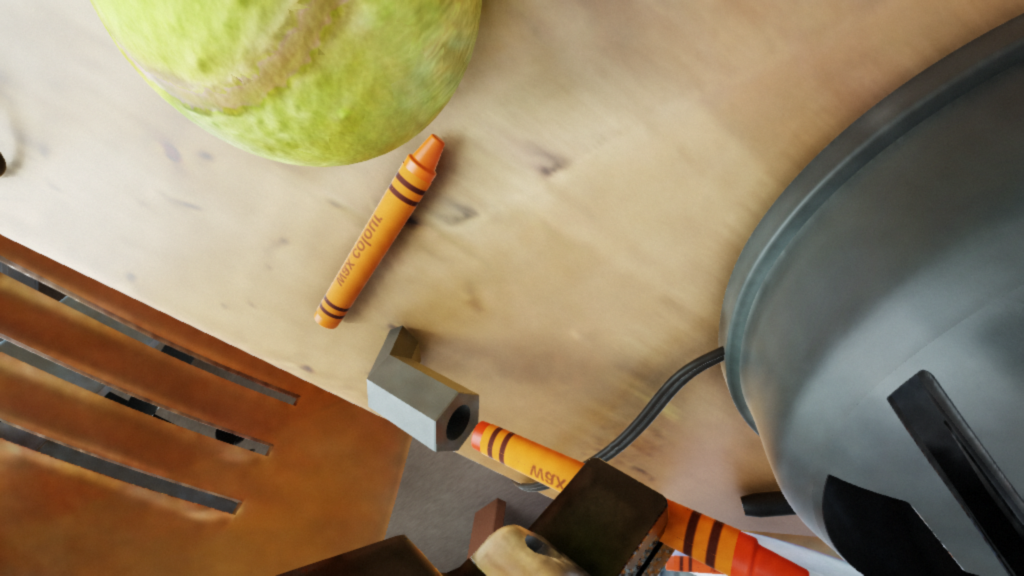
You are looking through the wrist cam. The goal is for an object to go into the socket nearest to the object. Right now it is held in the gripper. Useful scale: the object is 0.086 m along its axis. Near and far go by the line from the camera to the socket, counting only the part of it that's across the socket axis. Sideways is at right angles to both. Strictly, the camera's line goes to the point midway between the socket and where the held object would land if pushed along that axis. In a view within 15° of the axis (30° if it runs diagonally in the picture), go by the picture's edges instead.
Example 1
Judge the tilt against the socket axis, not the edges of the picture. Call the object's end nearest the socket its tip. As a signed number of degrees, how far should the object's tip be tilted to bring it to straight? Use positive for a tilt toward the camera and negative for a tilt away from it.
+8°
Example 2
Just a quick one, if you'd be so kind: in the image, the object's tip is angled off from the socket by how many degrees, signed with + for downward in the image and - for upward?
+5°
